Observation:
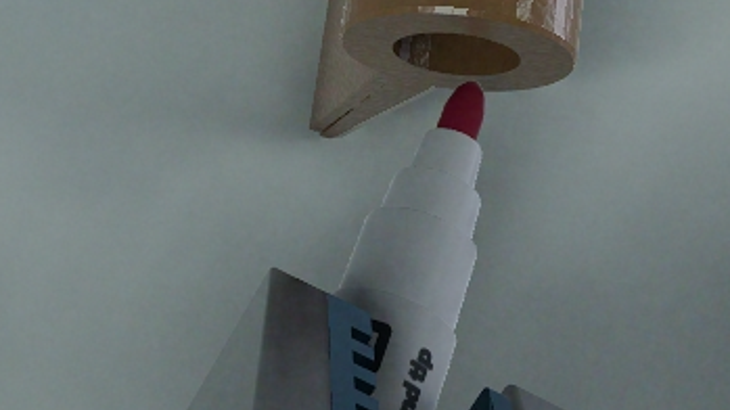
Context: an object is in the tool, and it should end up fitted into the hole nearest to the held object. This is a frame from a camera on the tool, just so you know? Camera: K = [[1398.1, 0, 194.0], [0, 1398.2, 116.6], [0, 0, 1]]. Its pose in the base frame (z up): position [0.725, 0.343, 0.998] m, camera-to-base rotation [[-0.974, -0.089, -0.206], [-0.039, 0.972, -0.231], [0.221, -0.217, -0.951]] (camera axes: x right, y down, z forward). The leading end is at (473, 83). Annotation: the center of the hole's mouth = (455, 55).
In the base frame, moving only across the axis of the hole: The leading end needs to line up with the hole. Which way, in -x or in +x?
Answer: +x
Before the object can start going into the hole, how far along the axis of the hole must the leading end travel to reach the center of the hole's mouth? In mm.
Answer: 2.8 mm
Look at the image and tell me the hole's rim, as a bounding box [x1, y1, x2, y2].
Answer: [392, 32, 520, 75]
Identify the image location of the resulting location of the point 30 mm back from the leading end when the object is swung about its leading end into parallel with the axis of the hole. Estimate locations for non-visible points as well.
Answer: (437, 381)
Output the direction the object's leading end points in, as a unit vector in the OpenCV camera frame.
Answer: [0.37, -0.83, 0.43]
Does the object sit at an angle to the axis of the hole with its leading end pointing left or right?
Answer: right
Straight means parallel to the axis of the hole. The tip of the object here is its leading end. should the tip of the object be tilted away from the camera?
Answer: no
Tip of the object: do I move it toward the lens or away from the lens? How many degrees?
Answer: Toward the lens, 14°
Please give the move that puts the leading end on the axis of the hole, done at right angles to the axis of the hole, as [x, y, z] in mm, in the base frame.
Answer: [2.0, -0.3, -0.7]
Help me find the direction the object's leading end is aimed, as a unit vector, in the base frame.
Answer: [-0.37, -0.92, -0.15]
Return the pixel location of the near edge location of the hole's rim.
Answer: (457, 33)
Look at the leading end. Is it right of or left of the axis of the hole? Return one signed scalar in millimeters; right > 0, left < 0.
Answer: 2.1
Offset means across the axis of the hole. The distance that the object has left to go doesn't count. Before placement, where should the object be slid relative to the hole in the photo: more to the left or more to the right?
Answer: It should be slid more to the left.
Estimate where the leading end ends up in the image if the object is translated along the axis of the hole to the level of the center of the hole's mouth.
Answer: (476, 57)
